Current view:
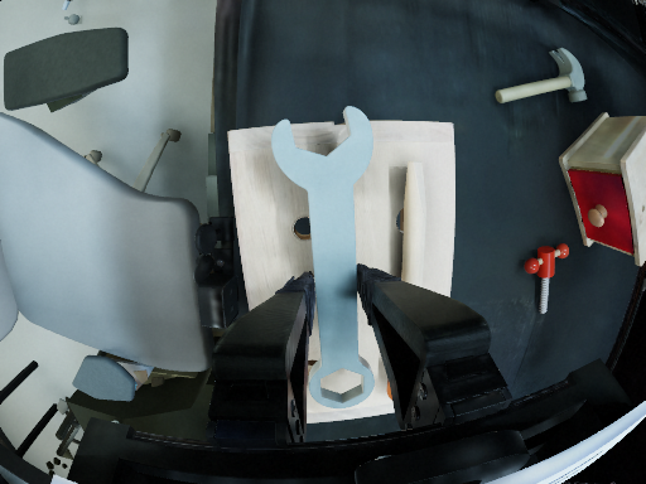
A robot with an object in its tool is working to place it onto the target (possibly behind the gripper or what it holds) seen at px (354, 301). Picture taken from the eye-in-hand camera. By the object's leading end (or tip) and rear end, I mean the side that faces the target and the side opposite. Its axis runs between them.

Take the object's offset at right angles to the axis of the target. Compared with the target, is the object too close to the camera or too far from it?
Too close
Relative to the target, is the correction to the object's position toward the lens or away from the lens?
Away from the lens
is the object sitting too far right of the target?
no
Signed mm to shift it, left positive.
-5 mm
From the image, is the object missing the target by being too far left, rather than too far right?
Yes
